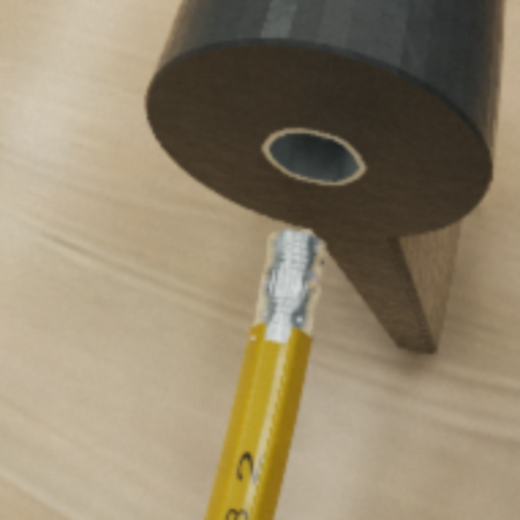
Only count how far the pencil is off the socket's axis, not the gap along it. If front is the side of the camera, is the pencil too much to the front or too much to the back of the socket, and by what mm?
Too much to the back, 5.8 mm.

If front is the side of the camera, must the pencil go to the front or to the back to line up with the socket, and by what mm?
To the front, 5.8 mm.

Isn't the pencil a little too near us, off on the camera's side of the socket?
No

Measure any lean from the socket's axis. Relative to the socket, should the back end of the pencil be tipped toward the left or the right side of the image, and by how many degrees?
Toward the left side, 5.1 degrees

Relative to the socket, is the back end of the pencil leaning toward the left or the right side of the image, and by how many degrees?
Toward the right side, 5.1 degrees

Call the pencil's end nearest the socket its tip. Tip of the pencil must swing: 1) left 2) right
2
